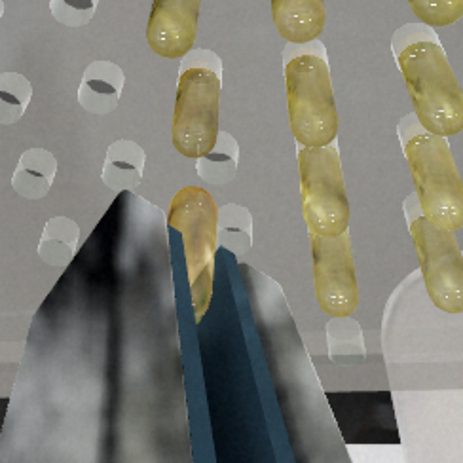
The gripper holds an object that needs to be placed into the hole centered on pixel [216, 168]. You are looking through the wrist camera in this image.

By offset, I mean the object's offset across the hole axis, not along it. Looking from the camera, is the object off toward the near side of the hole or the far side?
Near side
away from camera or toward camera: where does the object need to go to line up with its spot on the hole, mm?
away from camera, 10.0 mm
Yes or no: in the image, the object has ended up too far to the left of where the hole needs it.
Yes
